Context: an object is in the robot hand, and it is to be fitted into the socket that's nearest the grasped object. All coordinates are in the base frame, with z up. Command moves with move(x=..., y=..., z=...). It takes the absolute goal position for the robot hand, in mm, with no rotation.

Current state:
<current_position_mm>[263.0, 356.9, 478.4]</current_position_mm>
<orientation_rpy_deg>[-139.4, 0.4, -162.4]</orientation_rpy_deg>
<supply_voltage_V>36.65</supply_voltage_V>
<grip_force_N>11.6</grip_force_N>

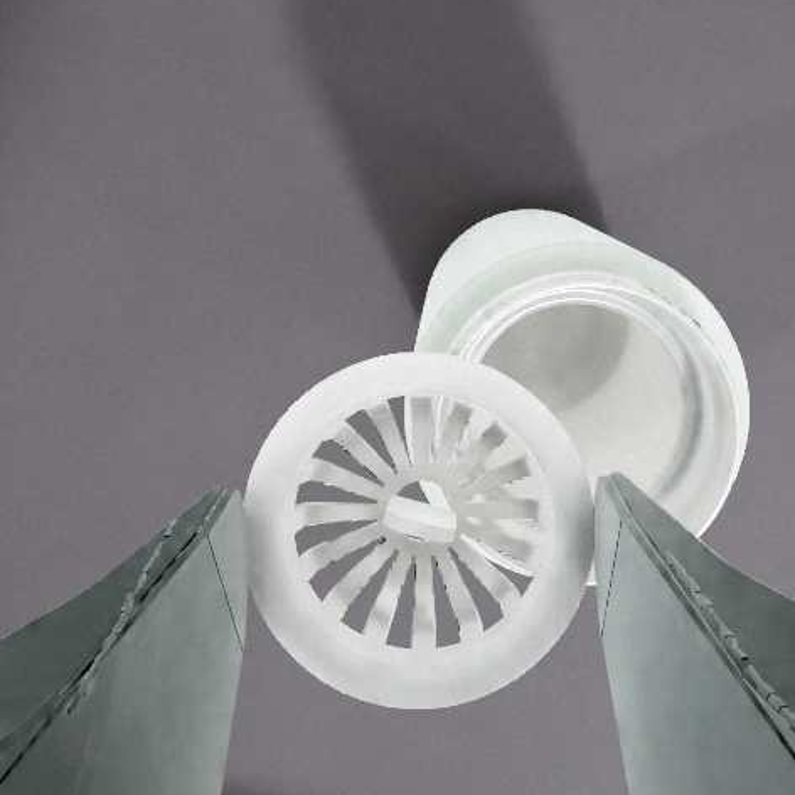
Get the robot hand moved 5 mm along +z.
move(x=263.0, y=356.9, z=483.4)
